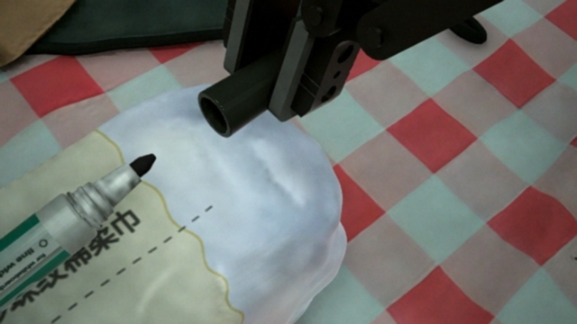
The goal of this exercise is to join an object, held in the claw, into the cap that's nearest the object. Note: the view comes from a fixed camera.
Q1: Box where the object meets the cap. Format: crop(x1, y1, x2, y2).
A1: crop(60, 30, 260, 230)
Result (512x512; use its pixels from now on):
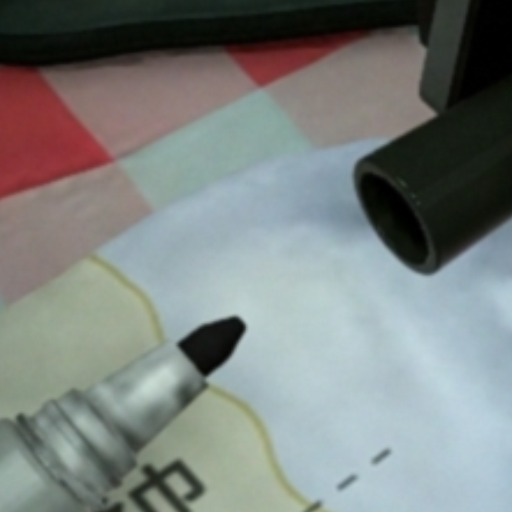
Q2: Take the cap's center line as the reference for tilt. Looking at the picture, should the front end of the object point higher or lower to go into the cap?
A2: lower
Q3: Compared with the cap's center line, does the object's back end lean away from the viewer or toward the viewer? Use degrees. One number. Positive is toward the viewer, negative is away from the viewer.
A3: -10.2
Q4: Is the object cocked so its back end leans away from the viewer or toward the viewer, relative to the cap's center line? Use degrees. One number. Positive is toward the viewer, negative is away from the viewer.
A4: -10.2
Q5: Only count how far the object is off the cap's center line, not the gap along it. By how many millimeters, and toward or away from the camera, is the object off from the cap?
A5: 1.5 mm away from the camera.
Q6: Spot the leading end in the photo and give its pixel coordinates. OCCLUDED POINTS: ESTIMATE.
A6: x=242, y=321
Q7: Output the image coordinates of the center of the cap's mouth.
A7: x=394, y=218
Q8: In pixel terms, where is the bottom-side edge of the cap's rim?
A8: x=423, y=263
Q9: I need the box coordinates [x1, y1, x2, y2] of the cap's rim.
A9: [360, 172, 428, 263]
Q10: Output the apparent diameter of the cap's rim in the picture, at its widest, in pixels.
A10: 107
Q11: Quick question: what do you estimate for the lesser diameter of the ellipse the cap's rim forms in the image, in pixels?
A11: 38
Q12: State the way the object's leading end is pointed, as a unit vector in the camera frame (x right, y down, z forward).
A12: [0.74, -0.63, 0.24]
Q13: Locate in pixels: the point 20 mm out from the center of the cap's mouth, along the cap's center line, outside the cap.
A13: x=257, y=306
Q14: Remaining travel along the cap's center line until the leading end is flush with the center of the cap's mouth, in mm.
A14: 21.9 mm
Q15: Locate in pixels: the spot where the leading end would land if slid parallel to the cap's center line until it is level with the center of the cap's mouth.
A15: x=392, y=224
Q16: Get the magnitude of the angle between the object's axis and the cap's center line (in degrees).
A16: 11.4
